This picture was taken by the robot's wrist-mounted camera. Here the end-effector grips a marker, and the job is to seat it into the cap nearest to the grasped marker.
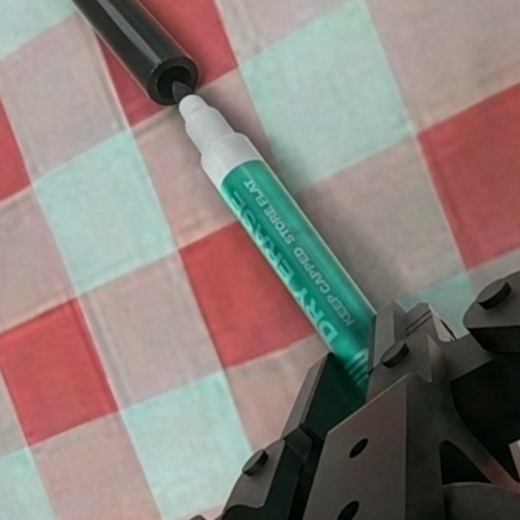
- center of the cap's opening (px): (174, 82)
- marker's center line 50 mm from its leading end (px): (273, 219)
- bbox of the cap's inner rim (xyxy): [156, 65, 191, 99]
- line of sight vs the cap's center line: 51.1 deg
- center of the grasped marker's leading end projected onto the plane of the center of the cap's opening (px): (171, 79)
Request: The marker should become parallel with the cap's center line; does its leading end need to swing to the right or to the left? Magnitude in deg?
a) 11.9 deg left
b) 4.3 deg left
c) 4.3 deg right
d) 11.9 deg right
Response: b
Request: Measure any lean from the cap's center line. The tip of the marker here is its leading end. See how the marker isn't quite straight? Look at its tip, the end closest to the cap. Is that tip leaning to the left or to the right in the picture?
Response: Right
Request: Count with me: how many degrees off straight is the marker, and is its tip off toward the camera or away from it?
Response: 4.0 degrees, away from the camera.
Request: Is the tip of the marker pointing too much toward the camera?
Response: No
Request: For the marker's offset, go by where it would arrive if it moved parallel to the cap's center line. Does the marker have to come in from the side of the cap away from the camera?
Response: No
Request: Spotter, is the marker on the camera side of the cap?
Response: Yes
